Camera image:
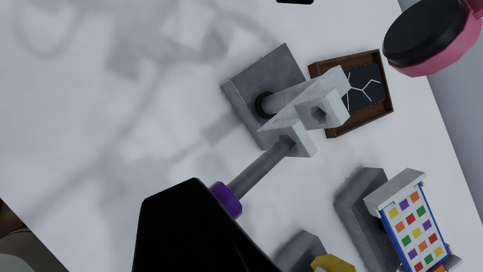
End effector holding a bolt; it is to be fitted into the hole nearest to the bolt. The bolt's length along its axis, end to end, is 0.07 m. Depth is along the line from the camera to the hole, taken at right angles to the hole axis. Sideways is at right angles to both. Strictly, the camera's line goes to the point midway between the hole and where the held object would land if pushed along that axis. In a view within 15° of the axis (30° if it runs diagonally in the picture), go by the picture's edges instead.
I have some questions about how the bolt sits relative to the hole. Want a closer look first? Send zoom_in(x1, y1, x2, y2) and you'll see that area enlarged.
zoom_in(230, 100, 330, 200)
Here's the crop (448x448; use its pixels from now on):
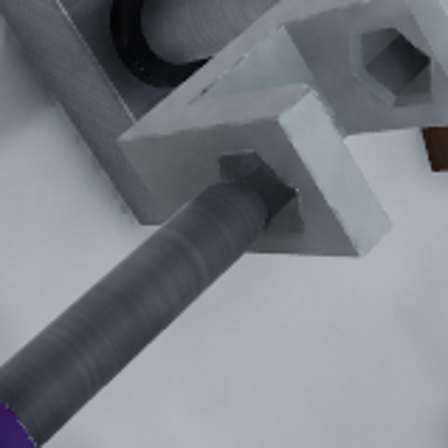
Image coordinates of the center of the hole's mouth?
(258,192)
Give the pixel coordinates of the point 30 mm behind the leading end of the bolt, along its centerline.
(54,375)
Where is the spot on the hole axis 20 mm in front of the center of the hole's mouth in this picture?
(135,309)
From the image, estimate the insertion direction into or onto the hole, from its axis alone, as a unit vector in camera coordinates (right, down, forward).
[0.71, -0.59, 0.39]
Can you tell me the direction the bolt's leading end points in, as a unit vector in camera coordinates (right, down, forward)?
[0.70, -0.53, 0.48]
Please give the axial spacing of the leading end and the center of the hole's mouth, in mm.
2 mm
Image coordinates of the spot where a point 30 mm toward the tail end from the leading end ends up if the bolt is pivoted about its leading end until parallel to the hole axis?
(51,386)
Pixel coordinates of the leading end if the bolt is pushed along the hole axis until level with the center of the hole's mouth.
(256,190)
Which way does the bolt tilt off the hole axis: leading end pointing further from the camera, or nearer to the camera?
further
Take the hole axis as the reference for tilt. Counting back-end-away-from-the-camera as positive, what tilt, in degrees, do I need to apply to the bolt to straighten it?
5.7 degrees
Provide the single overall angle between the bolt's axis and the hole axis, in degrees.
5.8°
